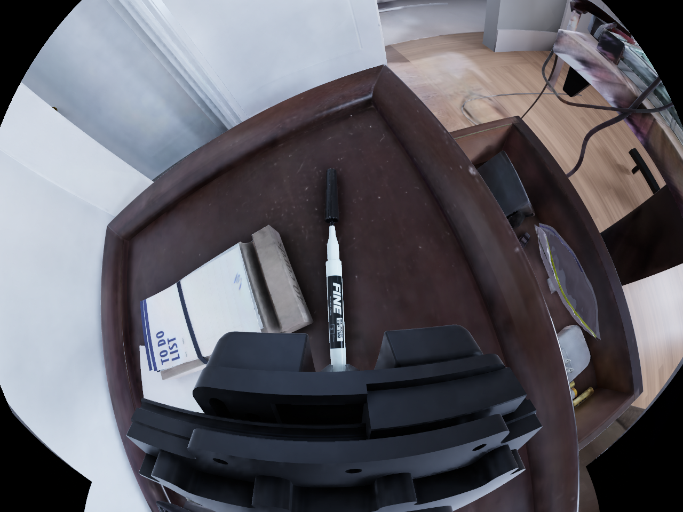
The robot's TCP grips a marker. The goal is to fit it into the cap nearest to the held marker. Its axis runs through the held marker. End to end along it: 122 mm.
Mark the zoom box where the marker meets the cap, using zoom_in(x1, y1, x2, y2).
zoom_in(270, 190, 370, 290)
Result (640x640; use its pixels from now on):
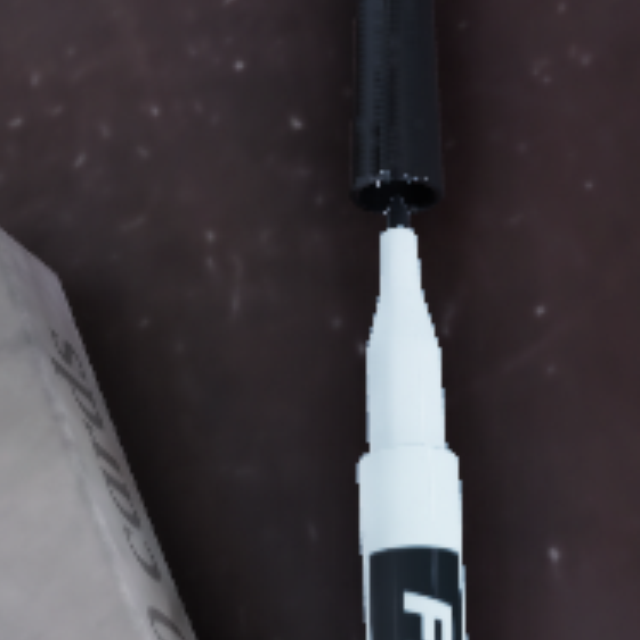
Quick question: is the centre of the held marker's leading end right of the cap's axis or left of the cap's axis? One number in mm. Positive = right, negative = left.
0.0
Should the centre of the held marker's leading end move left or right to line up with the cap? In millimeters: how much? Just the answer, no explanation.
0.0 mm
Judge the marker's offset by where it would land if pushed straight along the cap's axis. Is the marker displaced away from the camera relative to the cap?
No
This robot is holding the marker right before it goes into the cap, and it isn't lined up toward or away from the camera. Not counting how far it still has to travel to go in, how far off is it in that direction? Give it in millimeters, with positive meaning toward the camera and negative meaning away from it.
+1.9 mm
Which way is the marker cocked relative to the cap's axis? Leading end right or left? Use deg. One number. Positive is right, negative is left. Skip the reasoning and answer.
-1
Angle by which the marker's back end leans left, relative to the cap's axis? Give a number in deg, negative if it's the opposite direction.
-1
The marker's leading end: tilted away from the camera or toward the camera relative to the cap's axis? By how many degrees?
Away, 4°
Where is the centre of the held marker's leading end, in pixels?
(396, 195)
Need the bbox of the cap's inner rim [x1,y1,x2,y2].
[358, 181, 434, 212]
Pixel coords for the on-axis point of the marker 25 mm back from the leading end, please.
(405, 391)
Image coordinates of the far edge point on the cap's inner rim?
(396, 213)
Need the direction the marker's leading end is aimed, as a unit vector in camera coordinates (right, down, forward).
[-0.05, -0.93, 0.35]
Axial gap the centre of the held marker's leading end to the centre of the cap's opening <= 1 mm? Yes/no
Yes
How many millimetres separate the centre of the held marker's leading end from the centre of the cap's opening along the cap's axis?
0.6 mm
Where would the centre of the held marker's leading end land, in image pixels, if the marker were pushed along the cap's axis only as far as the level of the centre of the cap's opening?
(396, 191)
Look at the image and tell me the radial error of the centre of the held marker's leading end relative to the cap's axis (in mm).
1.9 mm
